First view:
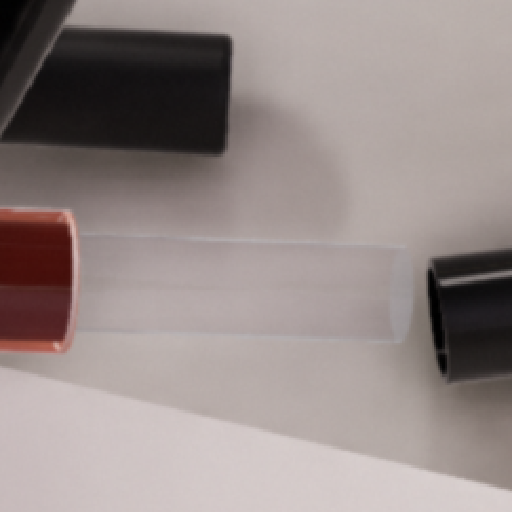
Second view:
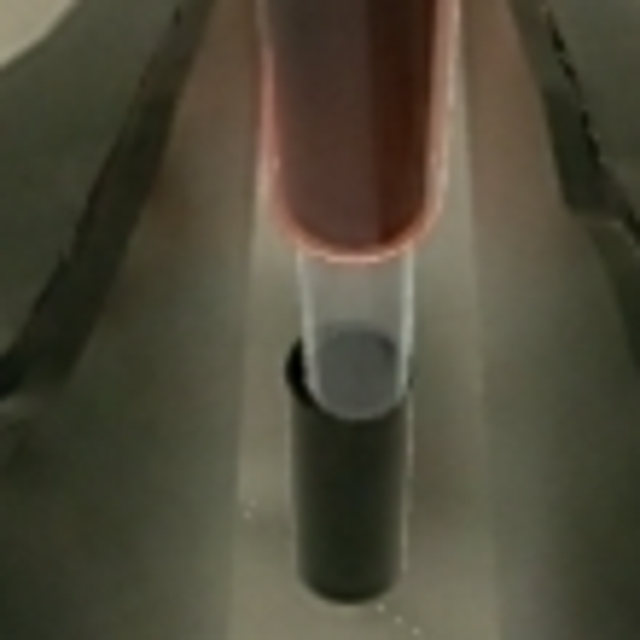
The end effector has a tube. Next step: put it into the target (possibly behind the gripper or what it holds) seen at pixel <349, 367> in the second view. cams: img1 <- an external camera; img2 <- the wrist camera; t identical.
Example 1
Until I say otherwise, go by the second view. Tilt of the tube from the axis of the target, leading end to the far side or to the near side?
Far side
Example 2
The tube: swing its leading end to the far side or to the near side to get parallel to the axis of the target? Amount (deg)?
Near side, 13°
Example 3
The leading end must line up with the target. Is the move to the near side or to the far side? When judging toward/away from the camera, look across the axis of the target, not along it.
Far side
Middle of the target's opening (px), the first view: (437,321)
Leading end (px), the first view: (401,294)
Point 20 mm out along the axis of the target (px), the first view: (251,346)
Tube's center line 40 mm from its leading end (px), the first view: (27,280)
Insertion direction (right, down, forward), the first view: [0.99, -0.13, 0.10]
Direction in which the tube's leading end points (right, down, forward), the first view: [0.97, 0.04, 0.25]
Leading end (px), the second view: (357,374)
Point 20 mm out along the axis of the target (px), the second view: (349,238)
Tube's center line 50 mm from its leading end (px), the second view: (354,91)
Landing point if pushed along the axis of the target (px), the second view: (357,395)
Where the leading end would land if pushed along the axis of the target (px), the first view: (434,289)
